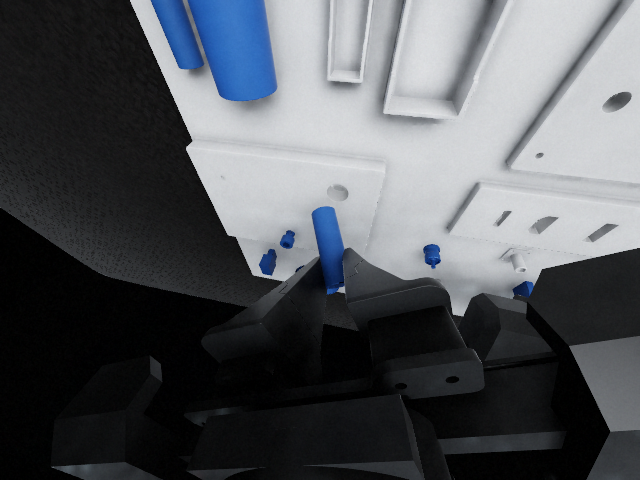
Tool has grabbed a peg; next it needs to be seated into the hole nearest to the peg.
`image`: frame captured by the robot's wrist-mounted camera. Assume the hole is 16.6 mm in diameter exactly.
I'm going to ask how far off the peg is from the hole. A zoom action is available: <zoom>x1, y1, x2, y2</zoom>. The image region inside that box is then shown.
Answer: <zoom>220, 110, 420, 310</zoom>
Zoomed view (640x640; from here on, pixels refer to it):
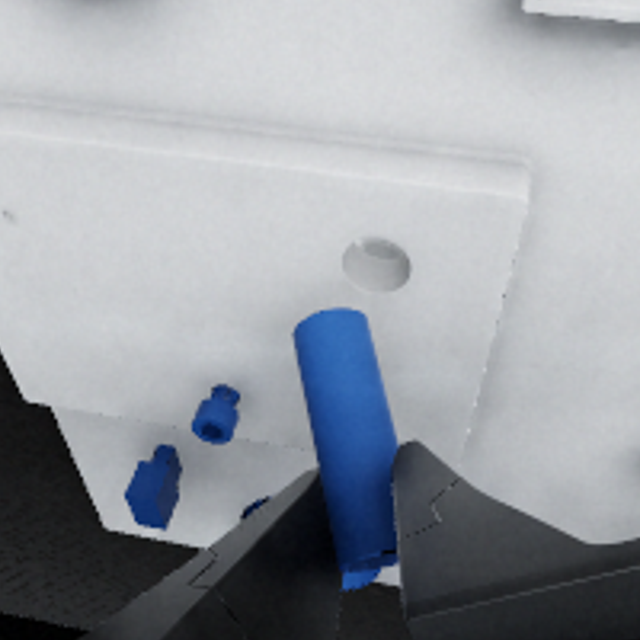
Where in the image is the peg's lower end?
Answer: (329, 326)
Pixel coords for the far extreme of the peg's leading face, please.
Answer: (321, 345)
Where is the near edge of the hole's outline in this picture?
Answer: (383, 239)
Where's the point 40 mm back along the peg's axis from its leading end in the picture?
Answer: (371, 513)
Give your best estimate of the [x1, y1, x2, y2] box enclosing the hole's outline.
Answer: [341, 238, 410, 293]
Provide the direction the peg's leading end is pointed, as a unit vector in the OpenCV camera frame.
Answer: [-0.19, -0.91, 0.36]
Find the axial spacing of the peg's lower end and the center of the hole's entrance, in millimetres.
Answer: 31.2 mm
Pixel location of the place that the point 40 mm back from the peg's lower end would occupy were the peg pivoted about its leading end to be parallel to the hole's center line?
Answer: (283, 486)
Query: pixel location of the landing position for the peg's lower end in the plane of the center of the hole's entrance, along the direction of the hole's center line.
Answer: (356, 233)
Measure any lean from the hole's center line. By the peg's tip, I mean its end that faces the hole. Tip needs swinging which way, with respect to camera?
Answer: Away from the camera.
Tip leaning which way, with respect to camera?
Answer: Toward the camera.
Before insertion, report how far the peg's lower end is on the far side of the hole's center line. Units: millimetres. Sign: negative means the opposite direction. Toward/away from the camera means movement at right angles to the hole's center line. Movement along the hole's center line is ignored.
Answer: -8.0
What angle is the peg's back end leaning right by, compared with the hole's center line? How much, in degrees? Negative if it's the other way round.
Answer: 25
